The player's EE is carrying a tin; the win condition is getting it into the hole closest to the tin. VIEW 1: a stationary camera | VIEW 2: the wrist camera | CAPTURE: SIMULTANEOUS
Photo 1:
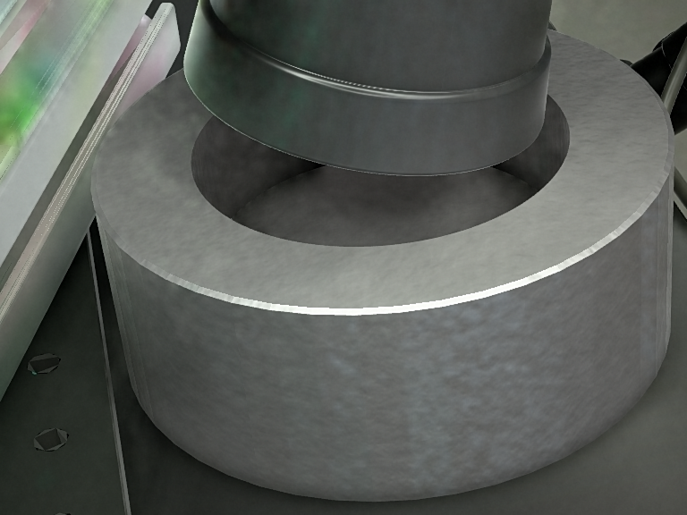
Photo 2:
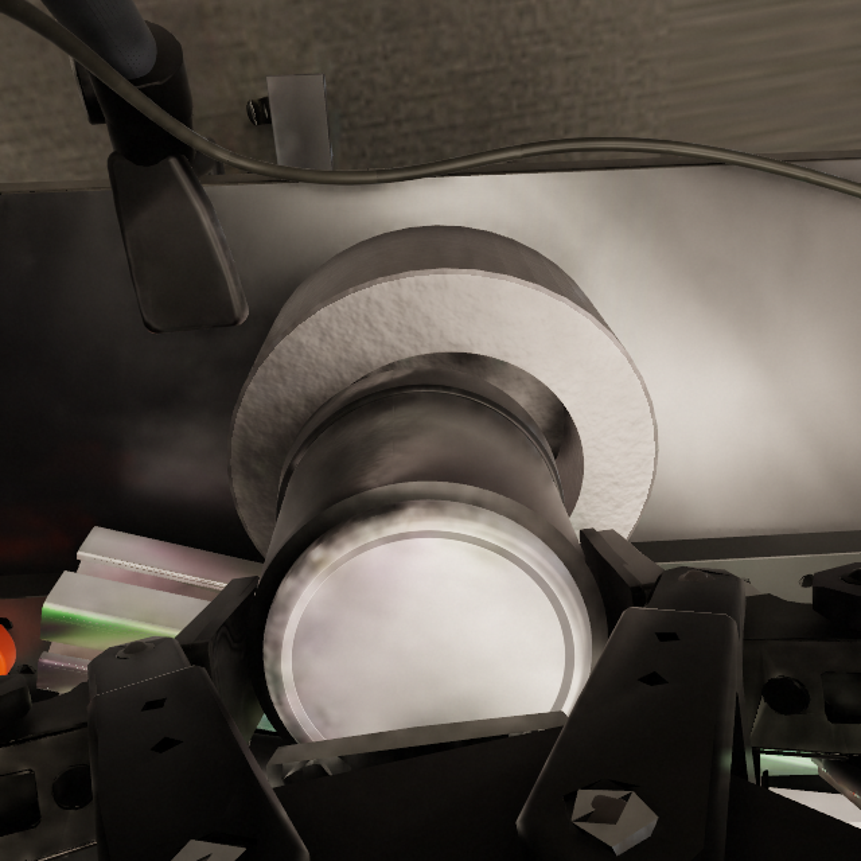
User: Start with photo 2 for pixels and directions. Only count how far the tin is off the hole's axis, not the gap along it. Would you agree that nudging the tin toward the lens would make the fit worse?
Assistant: No

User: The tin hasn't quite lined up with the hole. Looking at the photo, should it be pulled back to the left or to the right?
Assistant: It should be pulled back to the right.

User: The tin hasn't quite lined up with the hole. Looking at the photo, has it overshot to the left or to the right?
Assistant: It has overshot to the left.

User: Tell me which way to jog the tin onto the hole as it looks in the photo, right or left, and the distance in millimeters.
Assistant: Right, 7.0 millimeters

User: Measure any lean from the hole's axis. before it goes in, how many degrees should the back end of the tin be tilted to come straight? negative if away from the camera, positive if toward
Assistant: -14°

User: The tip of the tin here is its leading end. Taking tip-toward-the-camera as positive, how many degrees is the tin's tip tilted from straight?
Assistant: -14 degrees
